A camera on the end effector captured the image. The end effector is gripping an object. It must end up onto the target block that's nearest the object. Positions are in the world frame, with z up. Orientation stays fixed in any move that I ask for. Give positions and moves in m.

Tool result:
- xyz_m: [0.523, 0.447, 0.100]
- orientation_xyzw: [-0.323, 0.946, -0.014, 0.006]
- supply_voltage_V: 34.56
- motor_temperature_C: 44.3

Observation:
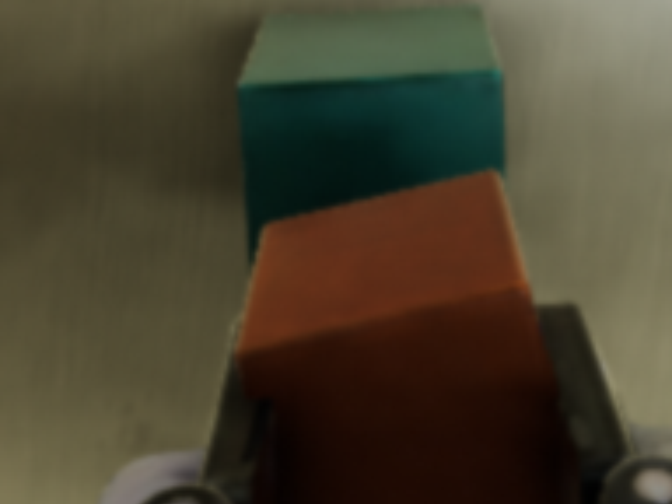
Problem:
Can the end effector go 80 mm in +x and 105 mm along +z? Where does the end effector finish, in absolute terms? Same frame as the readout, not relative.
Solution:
[0.603, 0.447, 0.205]
